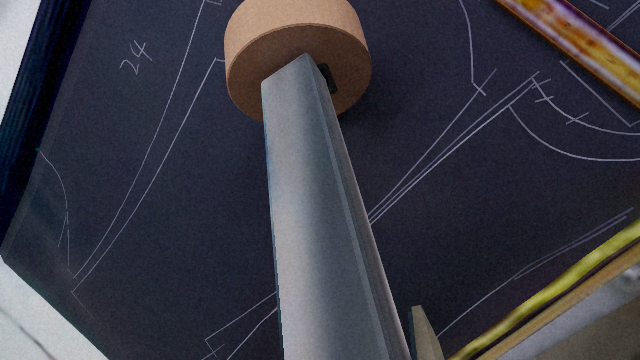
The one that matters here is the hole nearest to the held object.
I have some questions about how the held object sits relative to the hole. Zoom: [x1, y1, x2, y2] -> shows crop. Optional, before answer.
[100, 0, 430, 330]
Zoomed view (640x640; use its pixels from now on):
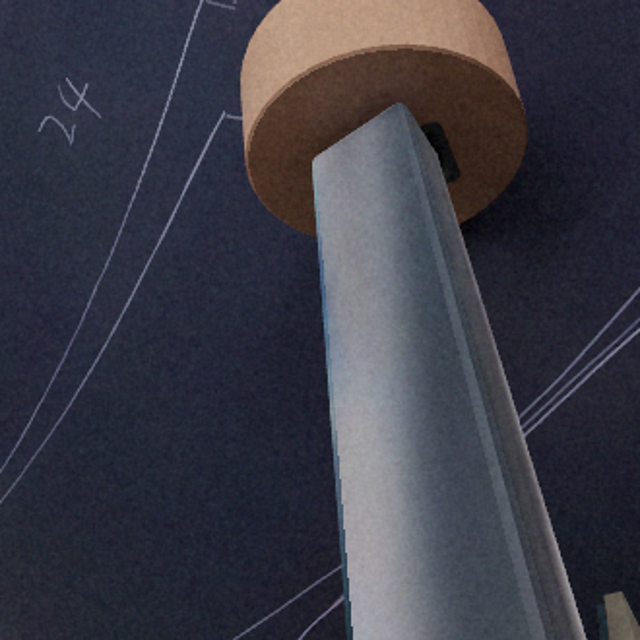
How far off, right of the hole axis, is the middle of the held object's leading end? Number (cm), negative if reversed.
-0.57
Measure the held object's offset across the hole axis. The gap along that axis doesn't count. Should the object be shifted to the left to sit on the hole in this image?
No
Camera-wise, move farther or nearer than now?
Farther
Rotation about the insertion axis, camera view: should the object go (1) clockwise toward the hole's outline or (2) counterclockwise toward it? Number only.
1
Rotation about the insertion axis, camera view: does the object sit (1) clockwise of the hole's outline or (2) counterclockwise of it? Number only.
2
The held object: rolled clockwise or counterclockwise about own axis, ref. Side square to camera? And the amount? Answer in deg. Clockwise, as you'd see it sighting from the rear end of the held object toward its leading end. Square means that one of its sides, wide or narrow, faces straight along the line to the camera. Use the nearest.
25 deg counterclockwise
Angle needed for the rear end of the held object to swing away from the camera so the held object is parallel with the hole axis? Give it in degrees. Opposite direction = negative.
15
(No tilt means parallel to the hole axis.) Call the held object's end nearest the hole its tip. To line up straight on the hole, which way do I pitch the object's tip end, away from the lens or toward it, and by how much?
Toward the lens, 15°
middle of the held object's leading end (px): (374, 155)
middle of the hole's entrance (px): (391, 173)
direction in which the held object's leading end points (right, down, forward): [-0.18, -0.83, 0.53]
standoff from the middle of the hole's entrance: 1.17 cm
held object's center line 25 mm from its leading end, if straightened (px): (384, 211)
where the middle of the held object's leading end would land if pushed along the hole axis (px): (370, 131)
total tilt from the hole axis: 15 deg
